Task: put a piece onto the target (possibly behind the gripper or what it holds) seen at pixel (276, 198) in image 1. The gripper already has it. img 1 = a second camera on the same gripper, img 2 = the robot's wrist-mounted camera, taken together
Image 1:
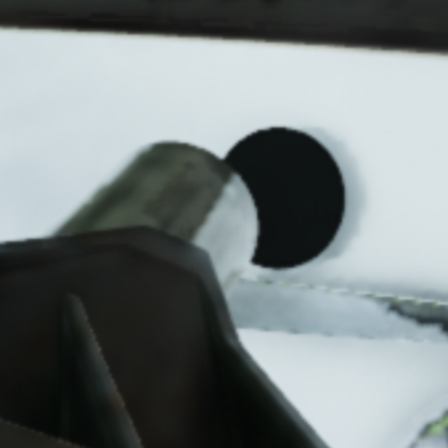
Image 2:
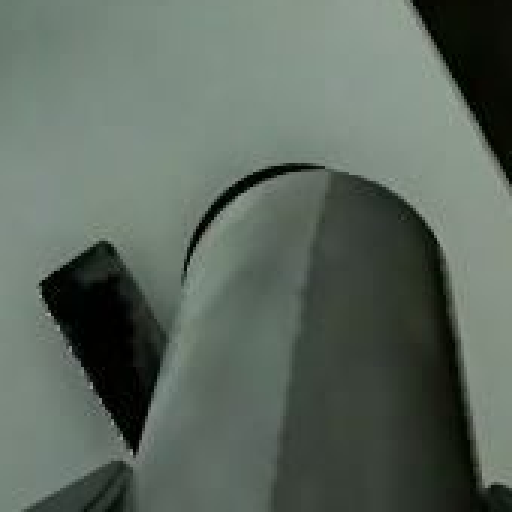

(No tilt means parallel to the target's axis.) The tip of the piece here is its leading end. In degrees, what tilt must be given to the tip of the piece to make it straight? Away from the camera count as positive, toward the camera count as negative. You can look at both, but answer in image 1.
-7.7°
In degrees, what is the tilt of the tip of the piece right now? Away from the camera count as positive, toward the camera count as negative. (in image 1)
+7.7°
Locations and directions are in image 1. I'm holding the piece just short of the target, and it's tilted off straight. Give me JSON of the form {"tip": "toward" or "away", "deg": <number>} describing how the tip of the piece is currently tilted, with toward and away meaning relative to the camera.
{"tip": "away", "deg": 7.7}
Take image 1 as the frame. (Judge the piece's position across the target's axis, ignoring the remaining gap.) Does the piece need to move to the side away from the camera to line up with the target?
No
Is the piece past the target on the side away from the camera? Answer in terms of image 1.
Yes
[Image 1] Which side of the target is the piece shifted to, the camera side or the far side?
The far side, 3 mm.
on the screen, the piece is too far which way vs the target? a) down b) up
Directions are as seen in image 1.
a
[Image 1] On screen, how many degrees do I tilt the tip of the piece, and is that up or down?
20.2°, down
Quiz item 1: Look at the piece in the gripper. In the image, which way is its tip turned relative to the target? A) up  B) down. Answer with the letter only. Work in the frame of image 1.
A
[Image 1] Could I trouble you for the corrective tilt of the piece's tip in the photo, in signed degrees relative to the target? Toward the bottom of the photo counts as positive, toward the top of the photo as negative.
+20.2°
